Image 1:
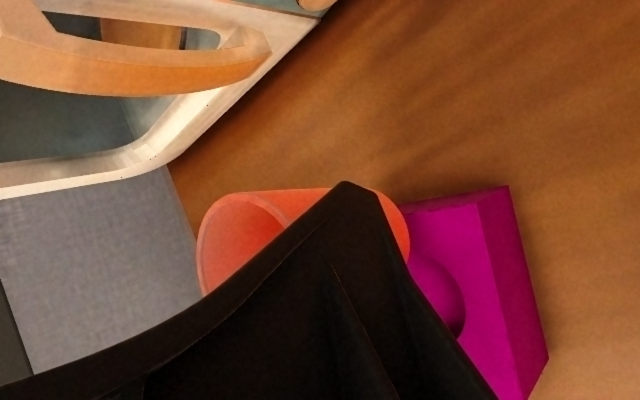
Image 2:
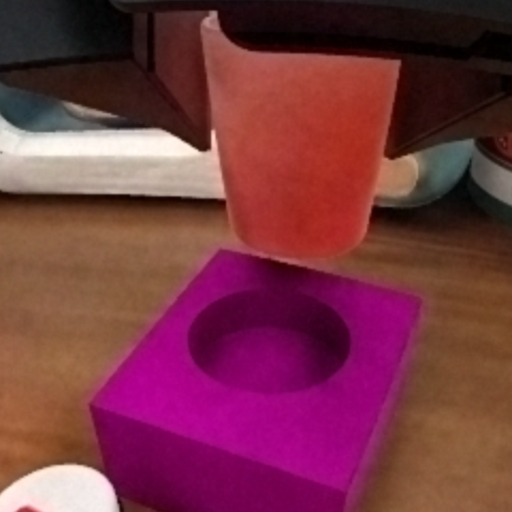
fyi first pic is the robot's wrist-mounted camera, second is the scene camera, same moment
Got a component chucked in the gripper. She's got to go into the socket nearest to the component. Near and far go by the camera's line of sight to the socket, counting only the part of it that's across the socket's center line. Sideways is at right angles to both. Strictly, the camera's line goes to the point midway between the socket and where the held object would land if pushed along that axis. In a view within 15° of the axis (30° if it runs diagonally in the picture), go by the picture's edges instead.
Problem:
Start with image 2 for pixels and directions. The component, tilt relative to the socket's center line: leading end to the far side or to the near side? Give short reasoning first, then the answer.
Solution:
If it were straight, the component would be seen about 60° from end-on
It's seen about 62° from end-on
Its rear end leans 62 - 60 = 2° to the far side, so its leading end points to the near side
Answer: Near side
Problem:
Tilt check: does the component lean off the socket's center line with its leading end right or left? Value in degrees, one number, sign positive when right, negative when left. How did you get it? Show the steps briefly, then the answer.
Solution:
Leading end at [297, 230]
30 mm back along its center line: [300, 115]
If it were straight, that would be at [299, 116]
The difference has a component of 1.2 px right
At about 4.51 px/mm, that's 1.2 / 4.51 = 0.3 mm
Its rear end leans asin(0.3 / 30) = 1° that way, so its leading end points left
Answer: -1
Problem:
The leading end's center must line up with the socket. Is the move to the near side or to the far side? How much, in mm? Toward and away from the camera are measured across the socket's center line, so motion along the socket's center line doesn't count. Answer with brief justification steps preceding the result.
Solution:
Image 2: leading end at [297, 230], socket at [269, 336]
Image 1: leading end at [368, 236], socket at [413, 300]
Let g be the gap along the axis, d the offset away from image 2's camera, and s the offset to the right in image 2
s ≈ 6.2 mm
In image 2 it looks 26.2 mm out along the axis: 0.77 g + 0.64 d - 0.02 s = 26.2
In image 1 it looks -24.9 mm across the axis (down is positive): -0.98 d + 0.19 s = -24.9
Solving: g = 12.1 mm, d = 26.6 mm
Answer: Near side, 26.6 mm
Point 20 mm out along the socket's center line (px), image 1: [383, 324]
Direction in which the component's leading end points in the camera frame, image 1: [0.64, -0.16, 0.75]
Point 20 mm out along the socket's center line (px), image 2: [269, 261]
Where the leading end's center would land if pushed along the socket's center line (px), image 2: [296, 272]
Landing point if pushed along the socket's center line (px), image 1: [387, 227]
